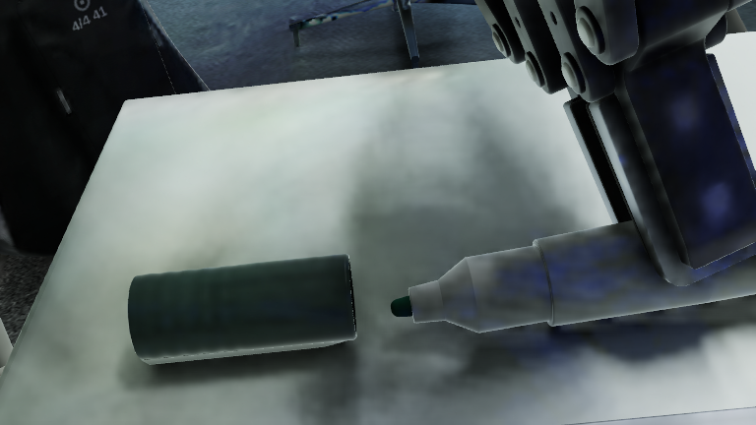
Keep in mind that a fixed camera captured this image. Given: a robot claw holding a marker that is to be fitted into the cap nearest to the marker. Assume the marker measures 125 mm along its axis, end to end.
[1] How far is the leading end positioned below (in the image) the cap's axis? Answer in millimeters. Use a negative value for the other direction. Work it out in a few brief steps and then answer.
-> Leading end at (390, 309), cap at (352, 296)
Gap along the axis ≈ 7.3 mm
Pushed straight in, it lands at (354, 312)
Its miss has a component of 16.7 px down in the image
Scale that way ≈ 5.11 px/mm
Offset = 16.7 / 5.11 = 3.3 mm
Answer: 3.3
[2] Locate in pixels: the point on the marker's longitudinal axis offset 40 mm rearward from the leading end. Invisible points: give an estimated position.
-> (592, 274)
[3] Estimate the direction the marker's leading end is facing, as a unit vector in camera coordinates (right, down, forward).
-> [-0.99, 0.17, 0.01]
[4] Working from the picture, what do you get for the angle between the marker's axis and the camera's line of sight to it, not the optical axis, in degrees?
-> 89°
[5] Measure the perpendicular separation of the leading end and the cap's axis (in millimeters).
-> 3.4 mm
